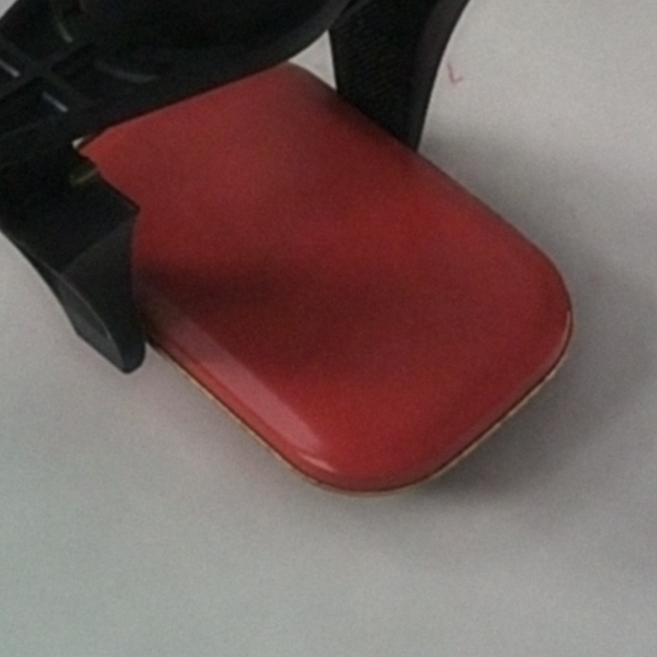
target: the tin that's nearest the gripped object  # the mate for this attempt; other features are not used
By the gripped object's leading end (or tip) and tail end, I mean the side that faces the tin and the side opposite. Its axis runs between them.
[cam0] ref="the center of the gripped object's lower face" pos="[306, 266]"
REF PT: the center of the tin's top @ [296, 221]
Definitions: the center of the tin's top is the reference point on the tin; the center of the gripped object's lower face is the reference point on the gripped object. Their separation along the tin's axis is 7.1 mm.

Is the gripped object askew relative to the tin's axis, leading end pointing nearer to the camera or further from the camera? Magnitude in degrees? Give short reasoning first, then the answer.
If it were straight, the gripped object would be seen about 42° from end-on
It's seen about 37° from end-on
Its tail end leans 42 - 37 = 5° nearer to the camera, so its leading end points further from the camera
Answer: 5° further
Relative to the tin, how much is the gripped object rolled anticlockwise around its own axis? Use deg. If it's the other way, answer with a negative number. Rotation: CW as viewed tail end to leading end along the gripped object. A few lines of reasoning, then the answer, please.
Across its leading end, its midline runs from [174, 369] to [428, 172]
Matched to the tin, that would run from [170, 365] to [432, 176]
So it's rolled about 2° anticlockwise
Answer: +2
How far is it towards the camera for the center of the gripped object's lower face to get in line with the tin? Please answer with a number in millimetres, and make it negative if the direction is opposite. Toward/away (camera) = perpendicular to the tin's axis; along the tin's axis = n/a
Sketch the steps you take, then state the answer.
Leading end at [306, 266], tin at [296, 221]
Gap along the axis ≈ 7.1 mm
Pushed straight on, it lands at [308, 285]
Its miss has a component of 64.2 px nearer to the camera
Scale that way ≈ 2.88 px/mm
Offset = 64.2 / 2.88 = 22.3 mm
Answer: -22.3
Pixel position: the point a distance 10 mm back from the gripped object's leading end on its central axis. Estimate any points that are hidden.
[304, 242]
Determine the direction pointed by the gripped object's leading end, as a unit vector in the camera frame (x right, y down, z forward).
[-0.02, 0.66, 0.75]
